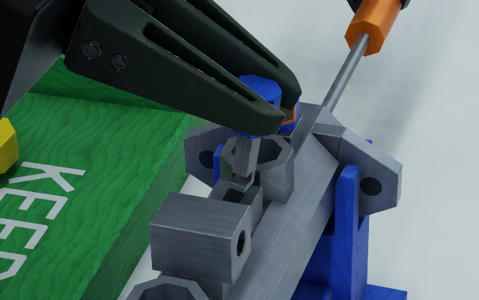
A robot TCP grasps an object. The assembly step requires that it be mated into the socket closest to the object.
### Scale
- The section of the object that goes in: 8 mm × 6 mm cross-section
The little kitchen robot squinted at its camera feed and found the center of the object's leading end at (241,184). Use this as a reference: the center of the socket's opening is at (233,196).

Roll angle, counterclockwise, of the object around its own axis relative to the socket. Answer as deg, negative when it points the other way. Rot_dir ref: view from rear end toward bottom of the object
-8

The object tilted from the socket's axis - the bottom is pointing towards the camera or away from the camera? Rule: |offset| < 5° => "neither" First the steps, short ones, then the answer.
If it were straight, the object would be seen about 56° from end-on
It's seen about 53° from end-on
Its rear end leans 56 - 53 = 3° towards the camera, so its bottom points away from the camera
Answer: neither

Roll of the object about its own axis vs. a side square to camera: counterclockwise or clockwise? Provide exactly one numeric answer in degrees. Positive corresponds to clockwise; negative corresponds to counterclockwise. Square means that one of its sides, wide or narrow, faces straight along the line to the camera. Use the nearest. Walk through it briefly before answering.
Across its bottom, its midline runs from (234,181) to (248,188)
Square to the camera, that would run from (233,183) to (249,186)
So it's rolled about 21° clockwise
Answer: +21

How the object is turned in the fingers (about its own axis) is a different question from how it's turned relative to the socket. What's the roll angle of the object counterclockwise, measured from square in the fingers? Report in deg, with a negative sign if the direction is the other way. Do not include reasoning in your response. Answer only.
-5

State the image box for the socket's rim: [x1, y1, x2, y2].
[220, 188, 246, 204]

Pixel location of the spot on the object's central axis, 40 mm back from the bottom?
(256,92)

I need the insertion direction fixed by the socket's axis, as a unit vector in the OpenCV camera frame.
[0.02, 0.84, 0.54]

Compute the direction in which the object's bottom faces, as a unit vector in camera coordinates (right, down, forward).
[-0.13, 0.80, 0.59]

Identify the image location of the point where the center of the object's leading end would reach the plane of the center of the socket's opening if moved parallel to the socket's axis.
(241,198)

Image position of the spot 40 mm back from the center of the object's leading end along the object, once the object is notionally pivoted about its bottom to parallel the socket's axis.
(238,87)

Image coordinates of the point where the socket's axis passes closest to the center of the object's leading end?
(233,182)
